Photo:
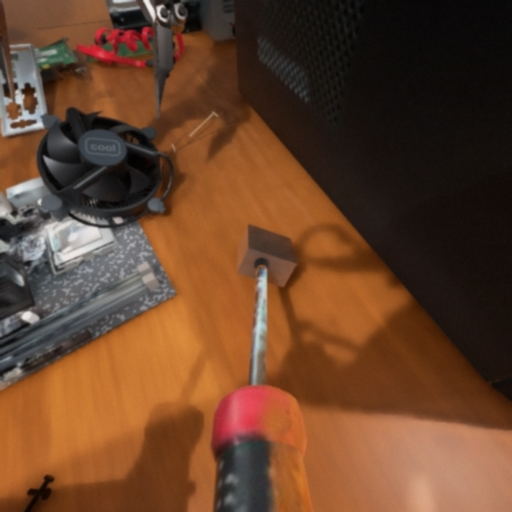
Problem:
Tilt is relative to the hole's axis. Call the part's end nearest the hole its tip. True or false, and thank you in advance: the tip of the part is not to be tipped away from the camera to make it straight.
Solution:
True
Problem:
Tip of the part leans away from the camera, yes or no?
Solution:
Yes
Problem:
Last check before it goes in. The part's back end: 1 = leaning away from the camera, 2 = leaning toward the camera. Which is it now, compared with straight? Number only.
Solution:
2
